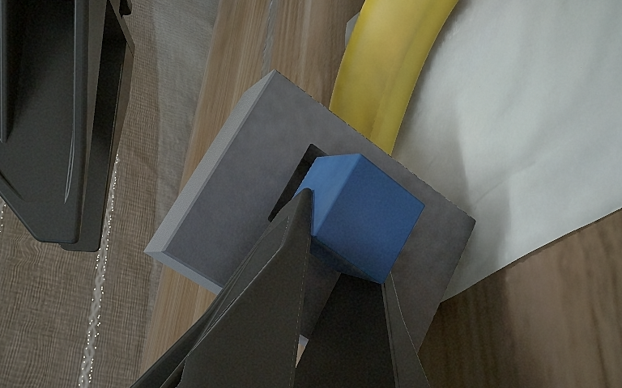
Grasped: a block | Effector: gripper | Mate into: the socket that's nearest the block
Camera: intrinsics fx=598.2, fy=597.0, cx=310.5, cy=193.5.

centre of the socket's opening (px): [325, 205]
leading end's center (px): [327, 214]
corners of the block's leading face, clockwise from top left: [316, 156], [377, 202], [337, 272], [273, 228]
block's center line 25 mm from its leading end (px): [371, 219]
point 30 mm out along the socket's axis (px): [375, 196]
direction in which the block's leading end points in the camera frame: [-0.44, -0.02, 0.90]
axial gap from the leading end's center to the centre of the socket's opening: 2.2 mm
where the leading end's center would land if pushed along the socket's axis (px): [324, 215]
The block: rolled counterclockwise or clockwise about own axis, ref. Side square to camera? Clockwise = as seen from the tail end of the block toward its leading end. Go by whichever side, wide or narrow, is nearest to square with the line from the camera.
clockwise
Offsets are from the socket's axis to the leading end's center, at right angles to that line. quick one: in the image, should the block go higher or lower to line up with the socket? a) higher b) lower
a
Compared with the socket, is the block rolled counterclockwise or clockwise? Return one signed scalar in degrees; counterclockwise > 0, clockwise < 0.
0.0
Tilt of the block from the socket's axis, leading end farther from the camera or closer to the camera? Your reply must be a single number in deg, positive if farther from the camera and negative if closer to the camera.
-0.8
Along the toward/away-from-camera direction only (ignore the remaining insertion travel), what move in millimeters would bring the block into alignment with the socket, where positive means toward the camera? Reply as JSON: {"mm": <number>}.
{"mm": -1.0}
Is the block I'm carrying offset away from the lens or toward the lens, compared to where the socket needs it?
It's offset toward the lens.
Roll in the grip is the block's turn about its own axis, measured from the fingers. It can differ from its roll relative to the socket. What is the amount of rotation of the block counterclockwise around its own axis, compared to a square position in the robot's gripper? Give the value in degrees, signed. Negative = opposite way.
-0.6
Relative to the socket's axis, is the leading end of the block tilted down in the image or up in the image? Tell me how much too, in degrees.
up, 6.3 degrees
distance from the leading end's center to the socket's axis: 3.2 mm
